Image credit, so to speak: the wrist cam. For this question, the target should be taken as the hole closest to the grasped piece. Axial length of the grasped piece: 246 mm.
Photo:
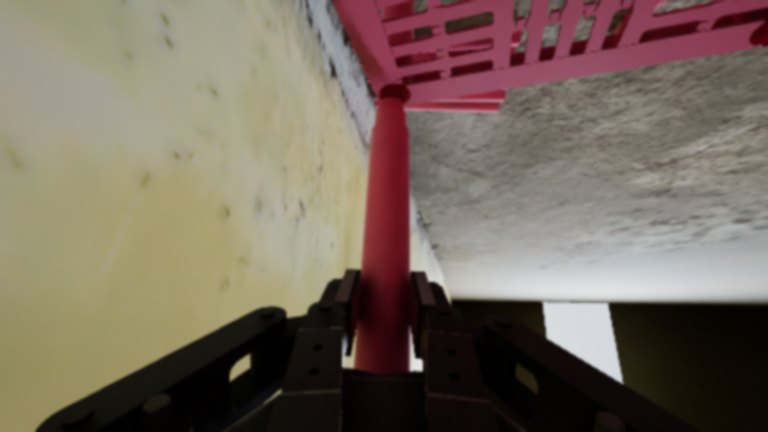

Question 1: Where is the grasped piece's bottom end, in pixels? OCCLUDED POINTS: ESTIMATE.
(390, 107)
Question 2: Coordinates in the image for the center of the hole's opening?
(394, 94)
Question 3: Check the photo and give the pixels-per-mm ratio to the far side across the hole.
1.0
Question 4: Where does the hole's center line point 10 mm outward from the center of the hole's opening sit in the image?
(394, 106)
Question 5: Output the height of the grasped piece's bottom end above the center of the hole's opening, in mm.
7.2 mm
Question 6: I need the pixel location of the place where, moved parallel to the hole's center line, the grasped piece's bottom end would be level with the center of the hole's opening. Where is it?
(391, 99)
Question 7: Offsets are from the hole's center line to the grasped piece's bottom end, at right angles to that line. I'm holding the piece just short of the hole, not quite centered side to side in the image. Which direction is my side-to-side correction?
Rightward.
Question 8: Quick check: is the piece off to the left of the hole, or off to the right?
It's off to the left.
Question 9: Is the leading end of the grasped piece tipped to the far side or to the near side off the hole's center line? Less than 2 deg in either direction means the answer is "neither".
far side
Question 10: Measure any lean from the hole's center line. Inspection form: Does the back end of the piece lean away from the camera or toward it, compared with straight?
The back end leans 10° toward the camera.
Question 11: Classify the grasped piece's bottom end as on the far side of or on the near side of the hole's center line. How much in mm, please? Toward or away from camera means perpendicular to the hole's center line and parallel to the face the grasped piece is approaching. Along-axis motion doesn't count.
far side, 4.6 mm
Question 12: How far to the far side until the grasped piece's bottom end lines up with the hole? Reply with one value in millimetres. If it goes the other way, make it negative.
-4.6
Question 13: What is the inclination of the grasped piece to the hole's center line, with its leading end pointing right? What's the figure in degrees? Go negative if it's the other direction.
0
